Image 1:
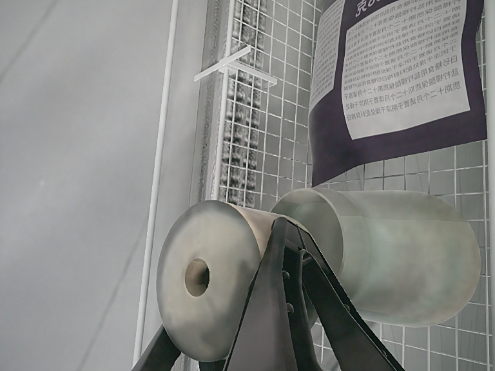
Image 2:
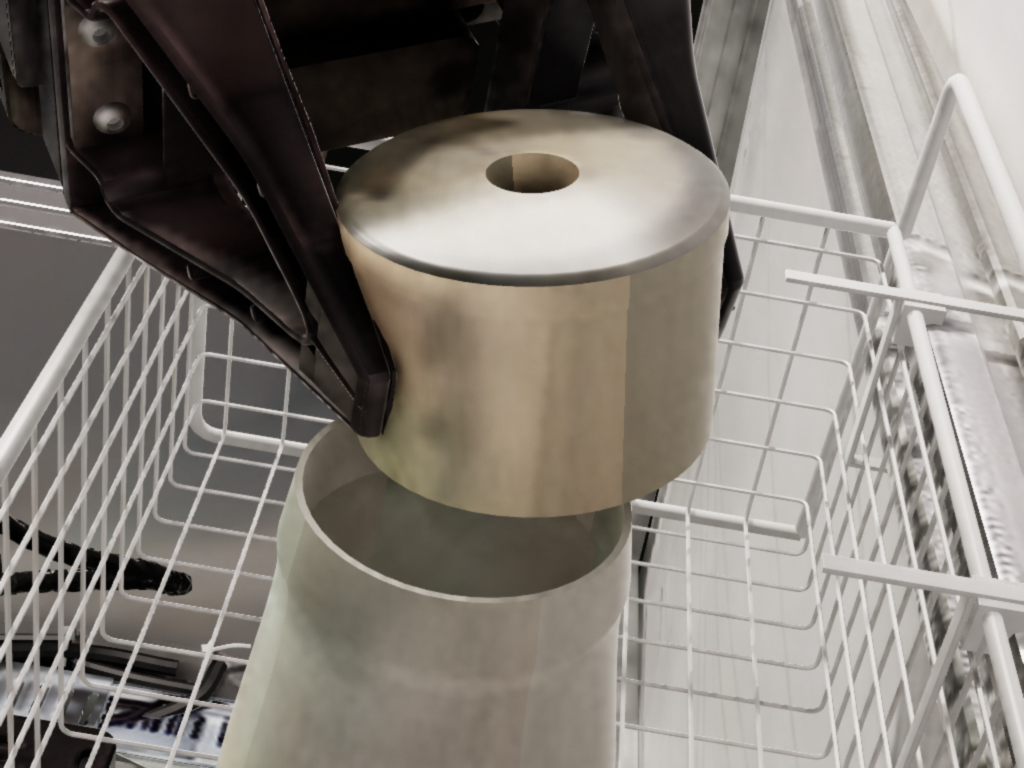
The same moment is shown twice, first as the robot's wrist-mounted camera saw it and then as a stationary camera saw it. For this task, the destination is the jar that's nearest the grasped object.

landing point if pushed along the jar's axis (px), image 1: [281, 279]
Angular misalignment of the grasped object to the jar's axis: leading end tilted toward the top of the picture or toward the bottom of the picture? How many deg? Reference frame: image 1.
0°
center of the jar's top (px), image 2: [466, 489]
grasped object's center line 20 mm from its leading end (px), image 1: [232, 278]
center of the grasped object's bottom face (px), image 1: [269, 278]
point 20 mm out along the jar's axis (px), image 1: [255, 243]
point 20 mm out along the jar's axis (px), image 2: [488, 365]
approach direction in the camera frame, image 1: [0.79, 0.15, 0.59]
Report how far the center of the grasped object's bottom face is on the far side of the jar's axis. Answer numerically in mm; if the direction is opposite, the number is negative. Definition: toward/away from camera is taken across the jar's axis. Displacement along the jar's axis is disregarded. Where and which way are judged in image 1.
+7.7
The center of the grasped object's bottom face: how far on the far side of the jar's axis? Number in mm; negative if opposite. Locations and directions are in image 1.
+7.7
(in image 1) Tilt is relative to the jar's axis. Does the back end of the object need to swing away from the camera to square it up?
Yes
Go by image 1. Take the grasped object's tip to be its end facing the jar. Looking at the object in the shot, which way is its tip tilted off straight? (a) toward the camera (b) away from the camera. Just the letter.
b
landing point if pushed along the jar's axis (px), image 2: [525, 446]
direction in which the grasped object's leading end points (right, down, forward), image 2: [0.01, 0.84, 0.54]
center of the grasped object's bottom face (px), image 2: [533, 409]
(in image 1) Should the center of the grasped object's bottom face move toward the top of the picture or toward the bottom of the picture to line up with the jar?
up
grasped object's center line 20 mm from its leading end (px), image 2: [532, 283]
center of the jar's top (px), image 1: [296, 247]
